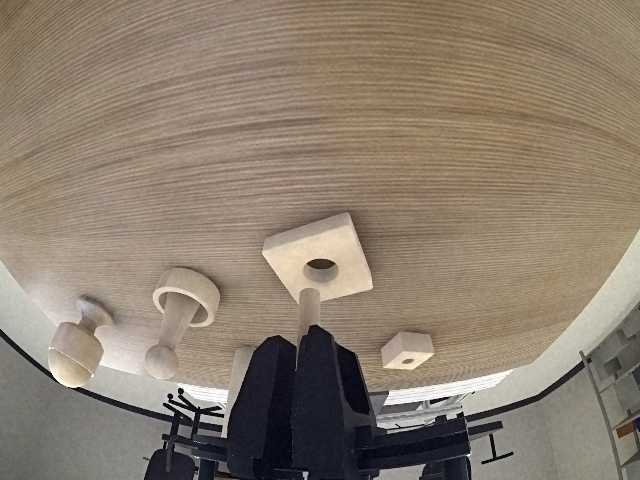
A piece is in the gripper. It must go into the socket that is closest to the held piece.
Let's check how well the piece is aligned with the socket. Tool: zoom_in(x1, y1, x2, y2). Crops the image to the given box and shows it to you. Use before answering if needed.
zoom_in(240, 210, 390, 360)
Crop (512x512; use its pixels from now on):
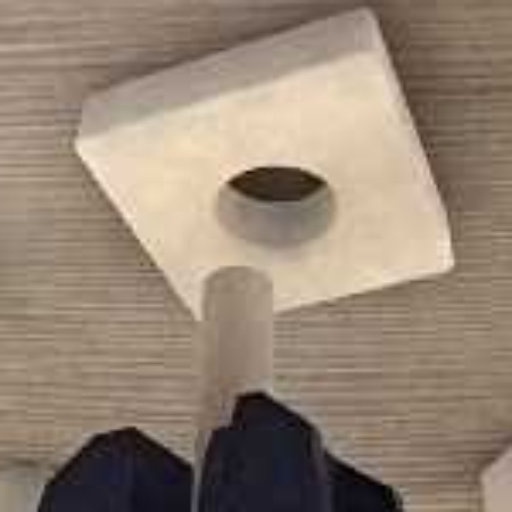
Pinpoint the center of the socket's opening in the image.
(276, 212)
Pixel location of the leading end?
(238, 283)
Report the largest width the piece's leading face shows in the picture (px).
70
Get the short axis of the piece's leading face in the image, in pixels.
40
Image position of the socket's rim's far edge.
(274, 252)
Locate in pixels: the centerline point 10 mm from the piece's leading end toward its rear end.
(236, 350)
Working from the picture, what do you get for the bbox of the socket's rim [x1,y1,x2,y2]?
[215, 168, 338, 251]
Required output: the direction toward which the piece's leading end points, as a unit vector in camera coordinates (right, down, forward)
[0.00, -0.70, 0.72]
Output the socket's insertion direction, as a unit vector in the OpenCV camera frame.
[0.01, -0.65, 0.76]
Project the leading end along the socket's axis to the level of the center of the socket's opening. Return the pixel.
(242, 187)
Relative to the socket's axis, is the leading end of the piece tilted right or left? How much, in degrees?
1° left
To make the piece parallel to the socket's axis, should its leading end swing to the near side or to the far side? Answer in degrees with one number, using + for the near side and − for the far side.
-4
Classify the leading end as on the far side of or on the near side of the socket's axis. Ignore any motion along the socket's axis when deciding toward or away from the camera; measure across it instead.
near side
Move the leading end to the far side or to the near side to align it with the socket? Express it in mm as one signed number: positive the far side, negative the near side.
4.9
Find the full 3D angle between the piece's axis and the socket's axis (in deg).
4
